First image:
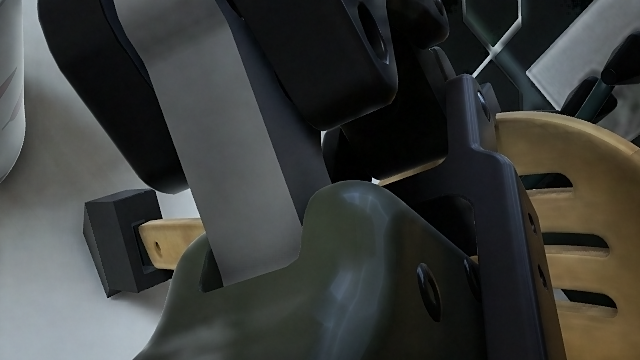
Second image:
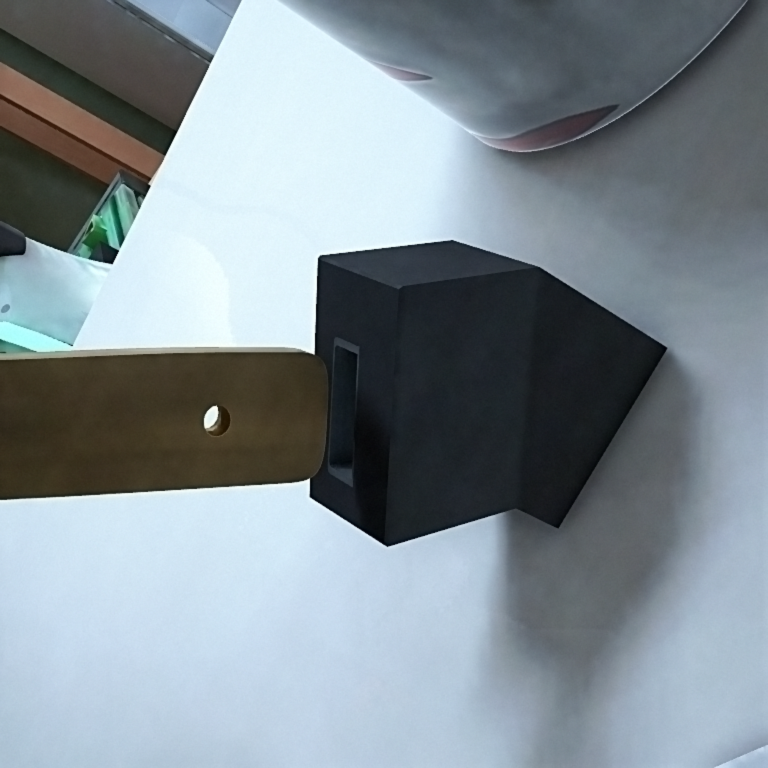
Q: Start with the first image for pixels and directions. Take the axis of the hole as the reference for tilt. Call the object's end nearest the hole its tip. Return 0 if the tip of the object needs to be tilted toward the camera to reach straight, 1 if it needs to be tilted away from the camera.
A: 0
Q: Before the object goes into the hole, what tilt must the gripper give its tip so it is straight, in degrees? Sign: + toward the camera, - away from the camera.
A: +11°
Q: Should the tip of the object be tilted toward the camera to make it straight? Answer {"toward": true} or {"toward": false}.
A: {"toward": true}
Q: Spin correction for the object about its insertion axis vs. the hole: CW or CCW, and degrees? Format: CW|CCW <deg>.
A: CW 7
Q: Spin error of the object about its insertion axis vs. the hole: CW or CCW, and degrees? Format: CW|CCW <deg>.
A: CCW 7
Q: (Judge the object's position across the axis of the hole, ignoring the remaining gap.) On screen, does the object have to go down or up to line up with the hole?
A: Down
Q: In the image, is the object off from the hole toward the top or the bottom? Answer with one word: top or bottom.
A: top
